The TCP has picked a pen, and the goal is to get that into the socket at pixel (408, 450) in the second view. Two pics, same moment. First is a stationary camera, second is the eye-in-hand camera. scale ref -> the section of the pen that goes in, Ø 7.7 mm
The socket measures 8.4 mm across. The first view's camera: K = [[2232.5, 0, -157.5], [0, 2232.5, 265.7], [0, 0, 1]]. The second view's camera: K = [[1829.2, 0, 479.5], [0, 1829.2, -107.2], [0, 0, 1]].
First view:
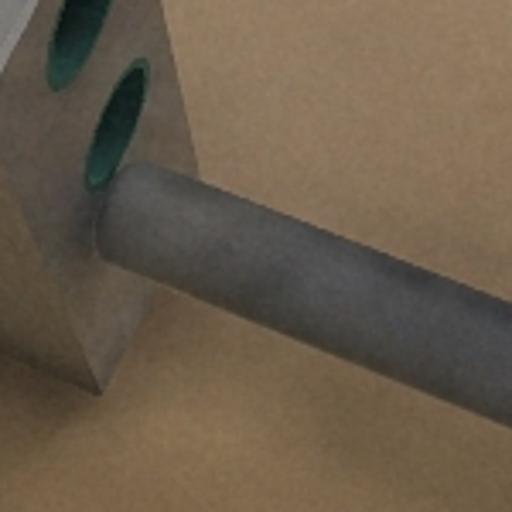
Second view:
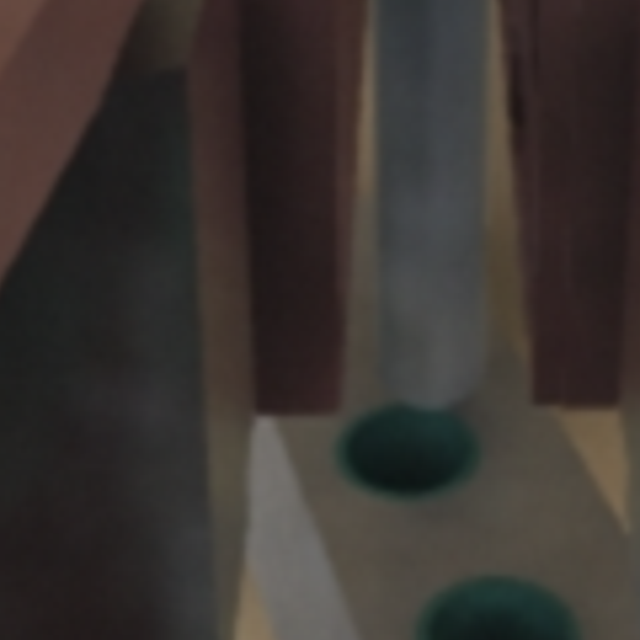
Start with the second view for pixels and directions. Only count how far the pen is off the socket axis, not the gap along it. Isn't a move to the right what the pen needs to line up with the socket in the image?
No

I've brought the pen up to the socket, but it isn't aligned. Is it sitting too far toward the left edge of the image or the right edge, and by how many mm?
The right edge, 1.6 mm

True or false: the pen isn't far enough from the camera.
False
